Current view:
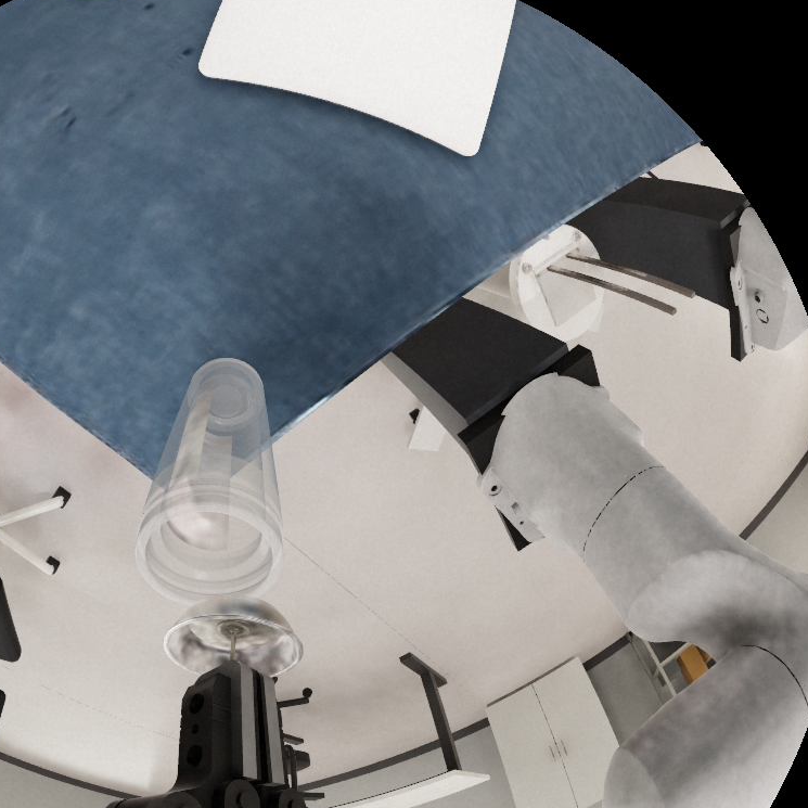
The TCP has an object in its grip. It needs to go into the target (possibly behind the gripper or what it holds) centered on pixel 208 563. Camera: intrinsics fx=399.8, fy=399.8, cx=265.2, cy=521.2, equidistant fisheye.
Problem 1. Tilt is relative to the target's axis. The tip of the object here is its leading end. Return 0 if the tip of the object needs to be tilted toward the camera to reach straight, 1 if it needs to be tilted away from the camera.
1
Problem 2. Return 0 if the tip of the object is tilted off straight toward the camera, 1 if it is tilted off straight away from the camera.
0
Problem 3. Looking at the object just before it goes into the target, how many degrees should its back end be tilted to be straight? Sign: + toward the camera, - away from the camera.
+3.9°
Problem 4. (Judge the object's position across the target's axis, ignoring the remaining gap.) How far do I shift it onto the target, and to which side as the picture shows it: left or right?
11 mm to the left
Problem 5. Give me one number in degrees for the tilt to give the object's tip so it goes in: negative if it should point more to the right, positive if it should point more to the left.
+3.6°
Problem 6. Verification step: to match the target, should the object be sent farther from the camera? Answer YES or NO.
YES
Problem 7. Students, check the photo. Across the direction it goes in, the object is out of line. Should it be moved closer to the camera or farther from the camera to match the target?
Farther
